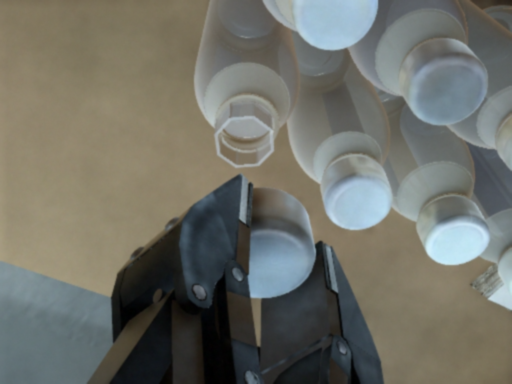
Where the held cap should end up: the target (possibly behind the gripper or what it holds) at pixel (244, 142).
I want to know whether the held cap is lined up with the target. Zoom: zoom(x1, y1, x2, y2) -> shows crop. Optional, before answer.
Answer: zoom(70, 30, 360, 320)
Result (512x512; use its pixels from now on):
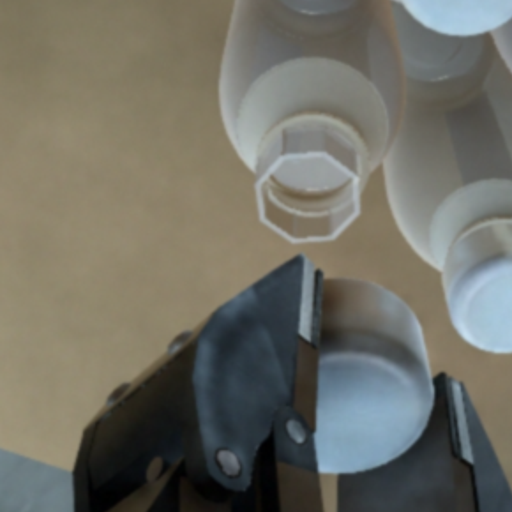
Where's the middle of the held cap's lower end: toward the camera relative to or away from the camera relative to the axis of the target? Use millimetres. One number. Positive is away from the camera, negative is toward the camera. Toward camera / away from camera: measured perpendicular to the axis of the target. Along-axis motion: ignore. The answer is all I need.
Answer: -3.0
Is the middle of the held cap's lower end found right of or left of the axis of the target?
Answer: Right
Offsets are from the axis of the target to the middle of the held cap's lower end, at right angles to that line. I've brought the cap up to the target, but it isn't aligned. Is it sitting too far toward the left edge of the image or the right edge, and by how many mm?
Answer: The right edge, 5.8 mm
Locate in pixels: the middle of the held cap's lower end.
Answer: [336, 348]
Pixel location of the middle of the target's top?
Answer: [308, 198]
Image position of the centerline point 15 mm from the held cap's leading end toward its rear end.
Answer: [342, 400]
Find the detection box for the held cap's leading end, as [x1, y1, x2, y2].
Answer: [250, 276, 422, 413]
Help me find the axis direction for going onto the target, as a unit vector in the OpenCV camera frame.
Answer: [-0.01, -0.58, 0.82]
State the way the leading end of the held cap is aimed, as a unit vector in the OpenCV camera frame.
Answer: [-0.06, -0.55, 0.83]
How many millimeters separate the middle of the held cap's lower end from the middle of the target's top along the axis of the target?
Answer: 61.8 mm
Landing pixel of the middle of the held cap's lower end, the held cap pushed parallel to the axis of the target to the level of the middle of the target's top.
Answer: [331, 187]
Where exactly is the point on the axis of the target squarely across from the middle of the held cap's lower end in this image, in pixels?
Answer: [306, 361]
